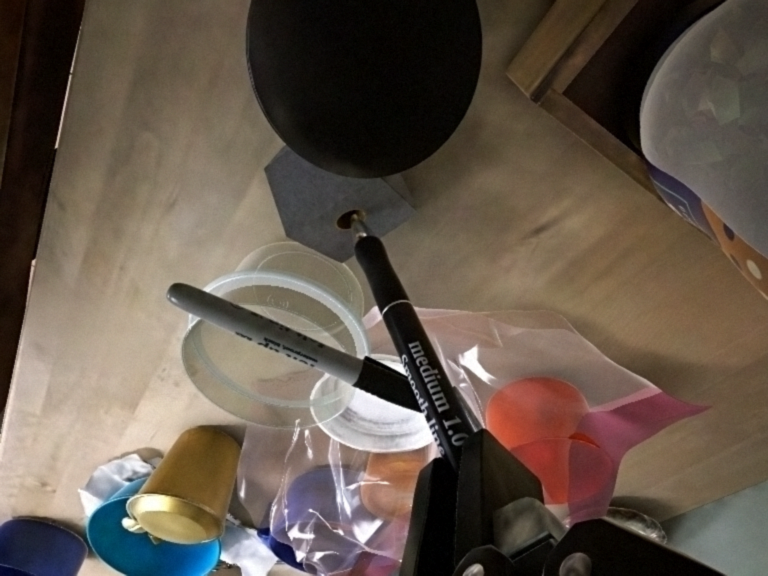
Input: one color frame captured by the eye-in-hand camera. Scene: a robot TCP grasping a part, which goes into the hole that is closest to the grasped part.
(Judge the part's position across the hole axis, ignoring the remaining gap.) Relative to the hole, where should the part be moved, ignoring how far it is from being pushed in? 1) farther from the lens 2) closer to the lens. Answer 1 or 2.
1

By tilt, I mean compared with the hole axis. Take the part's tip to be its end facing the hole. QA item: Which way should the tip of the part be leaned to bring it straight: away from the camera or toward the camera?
The tip should be leaned 15° toward the camera.

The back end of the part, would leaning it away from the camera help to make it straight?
Yes

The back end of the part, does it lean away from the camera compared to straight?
No

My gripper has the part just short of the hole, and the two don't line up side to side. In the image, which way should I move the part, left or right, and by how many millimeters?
Left, 1.6 mm
